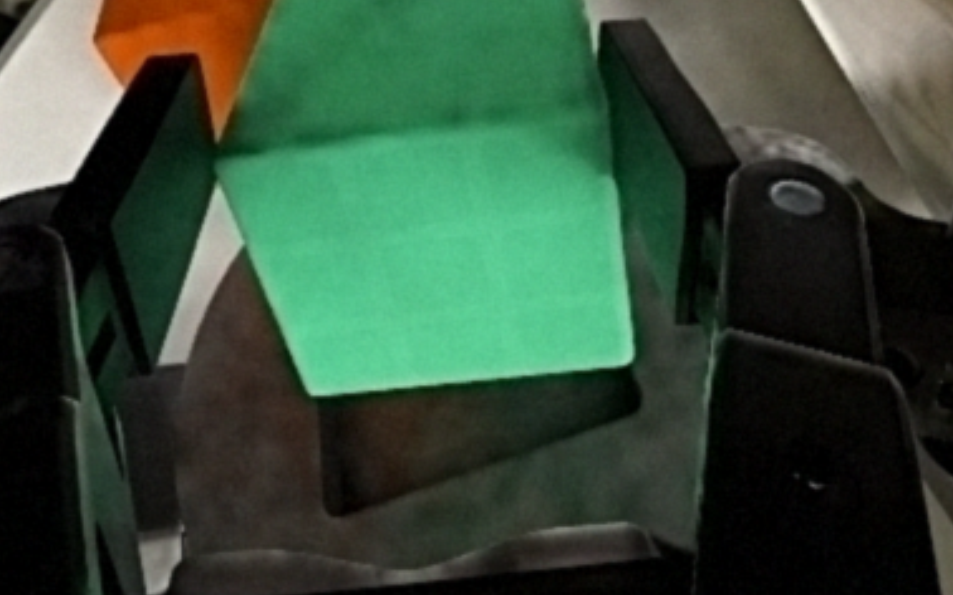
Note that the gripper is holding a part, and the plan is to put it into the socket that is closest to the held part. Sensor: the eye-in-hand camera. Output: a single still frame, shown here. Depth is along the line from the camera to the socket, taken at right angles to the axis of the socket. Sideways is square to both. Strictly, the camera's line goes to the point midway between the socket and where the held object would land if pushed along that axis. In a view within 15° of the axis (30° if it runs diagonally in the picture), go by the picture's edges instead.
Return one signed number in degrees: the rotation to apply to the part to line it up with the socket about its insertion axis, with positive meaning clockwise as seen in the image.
-11.6
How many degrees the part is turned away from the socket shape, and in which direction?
11.6° clockwise
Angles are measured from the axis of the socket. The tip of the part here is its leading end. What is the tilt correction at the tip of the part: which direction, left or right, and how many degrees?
Right, 5.0°
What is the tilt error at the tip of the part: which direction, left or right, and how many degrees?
Left, 5.0°
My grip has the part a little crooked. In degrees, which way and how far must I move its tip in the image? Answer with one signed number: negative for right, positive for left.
-5.0°
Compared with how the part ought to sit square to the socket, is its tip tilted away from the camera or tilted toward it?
Toward it
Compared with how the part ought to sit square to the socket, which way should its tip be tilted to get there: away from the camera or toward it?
Away from the camera
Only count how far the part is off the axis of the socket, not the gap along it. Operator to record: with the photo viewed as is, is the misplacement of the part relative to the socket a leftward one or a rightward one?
Rightward
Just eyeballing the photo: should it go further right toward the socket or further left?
It should go further left.
